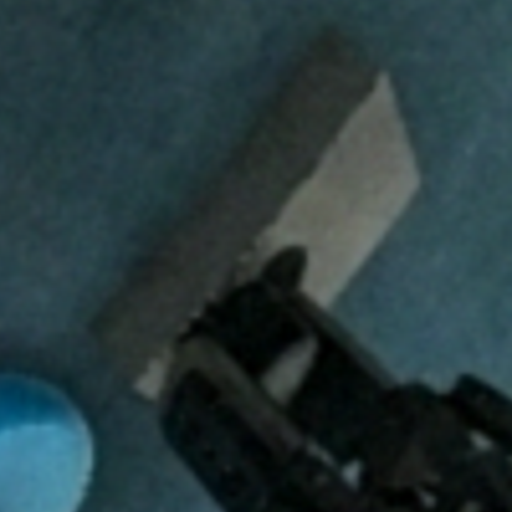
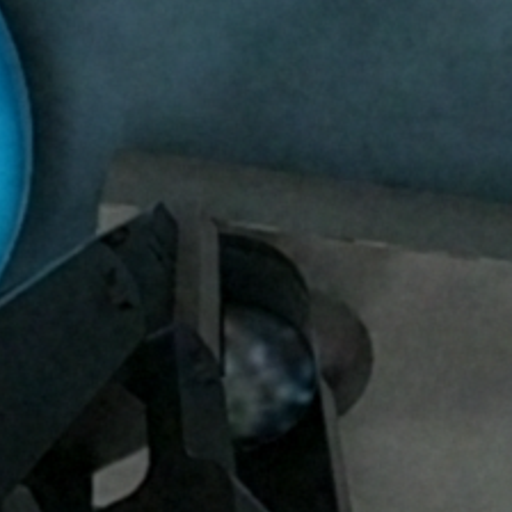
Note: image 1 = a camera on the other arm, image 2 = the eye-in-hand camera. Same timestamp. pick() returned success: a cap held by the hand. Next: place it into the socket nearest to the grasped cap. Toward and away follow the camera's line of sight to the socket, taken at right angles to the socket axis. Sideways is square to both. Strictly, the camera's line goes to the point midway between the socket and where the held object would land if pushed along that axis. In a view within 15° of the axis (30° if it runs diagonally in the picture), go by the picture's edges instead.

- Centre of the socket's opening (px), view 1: [261, 304]
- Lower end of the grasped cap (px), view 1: [222, 333]
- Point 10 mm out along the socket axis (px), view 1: [286, 333]
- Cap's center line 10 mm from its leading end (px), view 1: [249, 363]
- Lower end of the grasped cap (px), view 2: [221, 306]
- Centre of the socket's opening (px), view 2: [278, 361]
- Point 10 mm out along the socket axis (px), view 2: [278, 400]
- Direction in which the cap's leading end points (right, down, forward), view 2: [0.04, -0.42, 0.91]
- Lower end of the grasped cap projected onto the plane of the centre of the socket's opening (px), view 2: [221, 300]
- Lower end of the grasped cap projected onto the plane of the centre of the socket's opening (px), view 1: [218, 329]

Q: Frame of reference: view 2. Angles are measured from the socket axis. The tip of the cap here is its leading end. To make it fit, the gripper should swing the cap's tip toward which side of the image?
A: Right

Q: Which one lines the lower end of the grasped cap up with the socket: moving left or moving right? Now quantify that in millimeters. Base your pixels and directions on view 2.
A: 10.3 mm right

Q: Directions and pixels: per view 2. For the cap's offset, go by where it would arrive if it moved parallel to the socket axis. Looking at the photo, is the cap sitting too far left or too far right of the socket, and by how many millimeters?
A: Too far left, 10.3 mm

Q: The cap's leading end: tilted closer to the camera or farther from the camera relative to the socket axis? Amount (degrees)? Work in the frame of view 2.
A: 1° closer

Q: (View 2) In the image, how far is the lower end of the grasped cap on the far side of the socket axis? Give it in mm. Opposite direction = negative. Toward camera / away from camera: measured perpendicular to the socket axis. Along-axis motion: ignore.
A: -11.9

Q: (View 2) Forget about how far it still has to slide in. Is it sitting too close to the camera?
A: Yes
